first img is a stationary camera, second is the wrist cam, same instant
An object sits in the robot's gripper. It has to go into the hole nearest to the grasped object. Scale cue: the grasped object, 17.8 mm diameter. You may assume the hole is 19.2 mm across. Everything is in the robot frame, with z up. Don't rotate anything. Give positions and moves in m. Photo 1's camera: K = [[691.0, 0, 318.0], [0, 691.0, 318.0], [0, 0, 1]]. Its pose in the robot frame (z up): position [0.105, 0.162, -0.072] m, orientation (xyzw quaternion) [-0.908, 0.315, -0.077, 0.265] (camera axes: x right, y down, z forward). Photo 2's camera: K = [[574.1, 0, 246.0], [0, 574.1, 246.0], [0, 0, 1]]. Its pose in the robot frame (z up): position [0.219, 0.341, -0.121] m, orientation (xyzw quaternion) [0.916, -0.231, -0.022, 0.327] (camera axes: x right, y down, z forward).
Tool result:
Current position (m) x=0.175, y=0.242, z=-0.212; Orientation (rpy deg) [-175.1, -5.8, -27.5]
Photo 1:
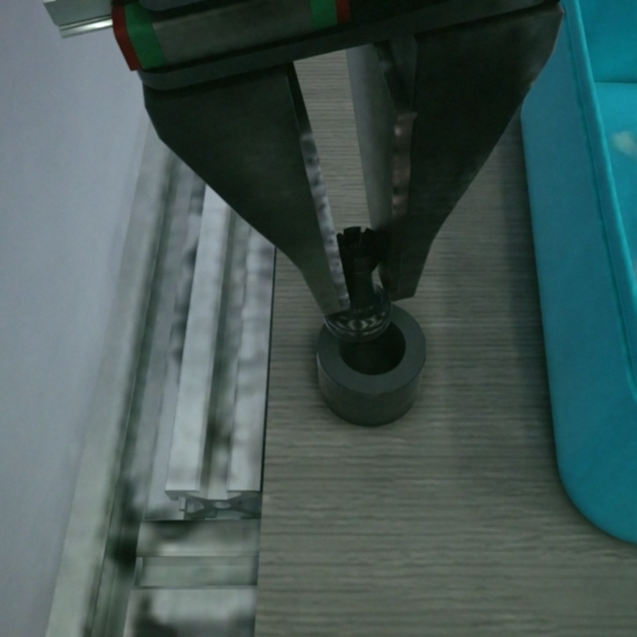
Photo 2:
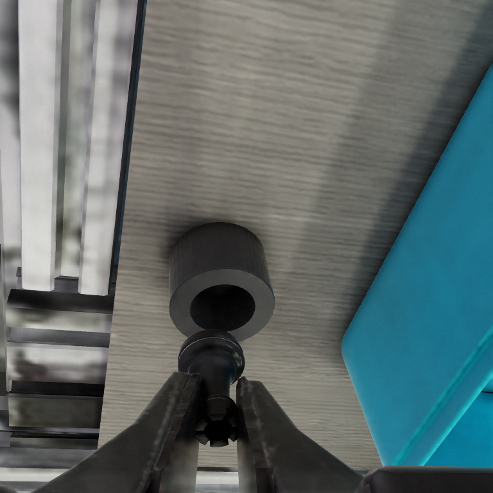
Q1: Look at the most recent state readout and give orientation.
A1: [-175.1, -5.8, -27.5]

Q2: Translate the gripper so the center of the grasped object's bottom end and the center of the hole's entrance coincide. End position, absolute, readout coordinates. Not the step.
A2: x=0.179, y=0.240, z=-0.229
